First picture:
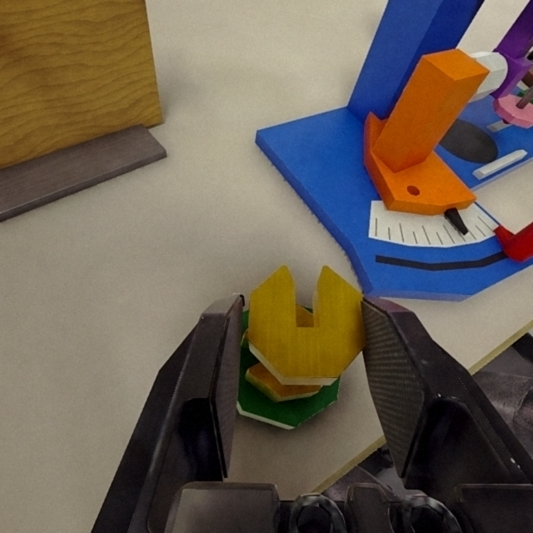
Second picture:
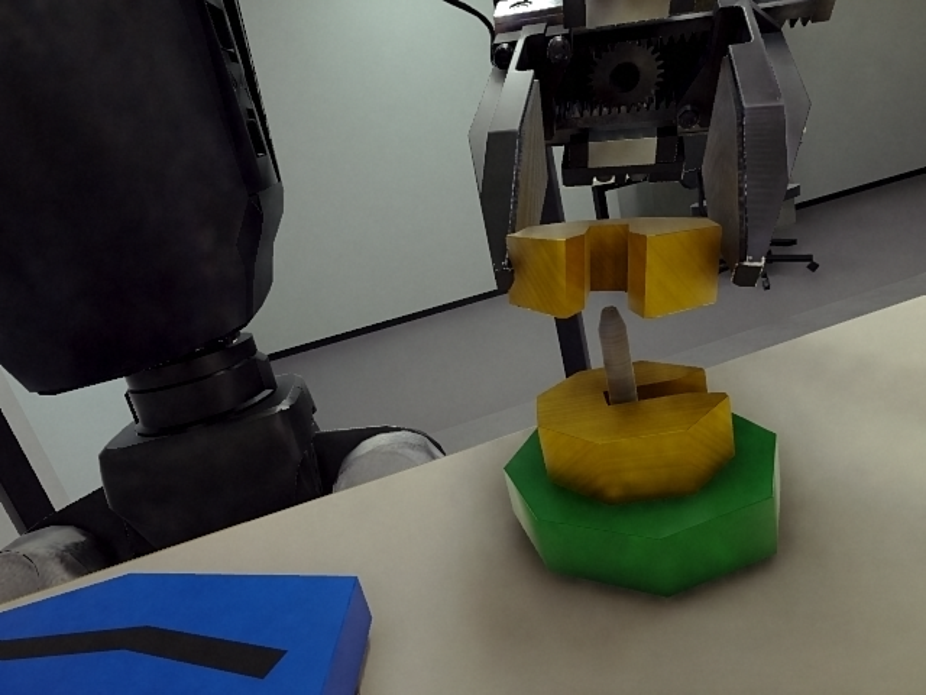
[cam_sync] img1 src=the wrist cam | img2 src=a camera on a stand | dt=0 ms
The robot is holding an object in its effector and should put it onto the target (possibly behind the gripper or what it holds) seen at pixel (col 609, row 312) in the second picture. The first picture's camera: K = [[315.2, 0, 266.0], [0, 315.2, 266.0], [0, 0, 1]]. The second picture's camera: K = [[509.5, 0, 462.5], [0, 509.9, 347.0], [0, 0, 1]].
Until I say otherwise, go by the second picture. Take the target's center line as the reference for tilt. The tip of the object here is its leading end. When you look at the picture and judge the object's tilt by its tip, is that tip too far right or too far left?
The tip is too far left.
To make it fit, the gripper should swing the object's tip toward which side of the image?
Right
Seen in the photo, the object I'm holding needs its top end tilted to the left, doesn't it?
Yes
